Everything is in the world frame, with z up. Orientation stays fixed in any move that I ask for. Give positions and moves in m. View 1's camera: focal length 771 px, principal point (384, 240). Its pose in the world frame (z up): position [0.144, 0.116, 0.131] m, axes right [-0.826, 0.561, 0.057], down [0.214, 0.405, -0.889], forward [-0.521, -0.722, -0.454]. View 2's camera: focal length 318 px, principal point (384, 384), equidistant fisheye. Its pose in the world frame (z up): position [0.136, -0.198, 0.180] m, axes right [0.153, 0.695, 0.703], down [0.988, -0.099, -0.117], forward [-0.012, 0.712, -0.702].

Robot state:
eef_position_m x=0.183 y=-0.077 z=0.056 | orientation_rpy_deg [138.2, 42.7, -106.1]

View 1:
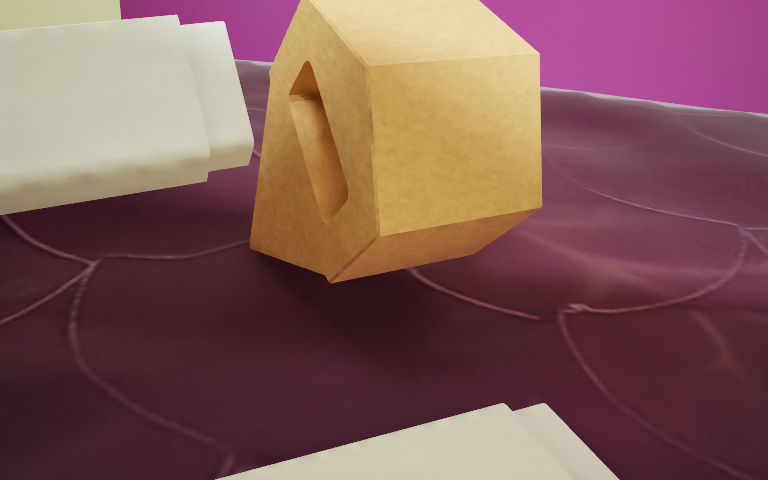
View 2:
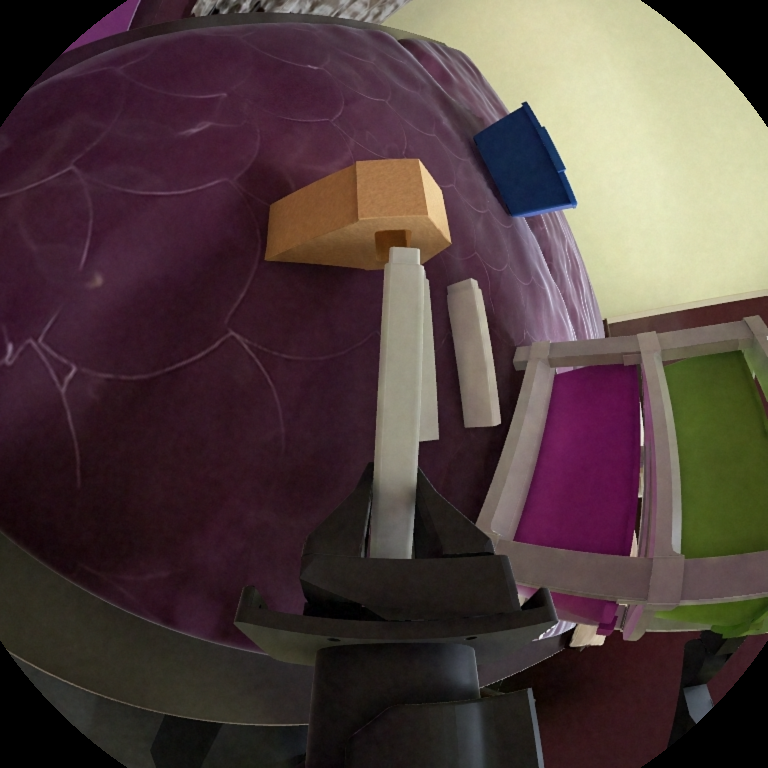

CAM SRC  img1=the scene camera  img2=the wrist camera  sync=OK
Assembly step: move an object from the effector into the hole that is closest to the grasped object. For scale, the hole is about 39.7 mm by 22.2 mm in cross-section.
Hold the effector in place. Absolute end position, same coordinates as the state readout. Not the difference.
x=0.183 y=-0.077 z=0.056
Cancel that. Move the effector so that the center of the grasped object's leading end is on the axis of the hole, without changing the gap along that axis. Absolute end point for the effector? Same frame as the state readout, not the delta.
x=0.184 y=-0.070 z=0.043
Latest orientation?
[138.2, 42.7, -106.1]
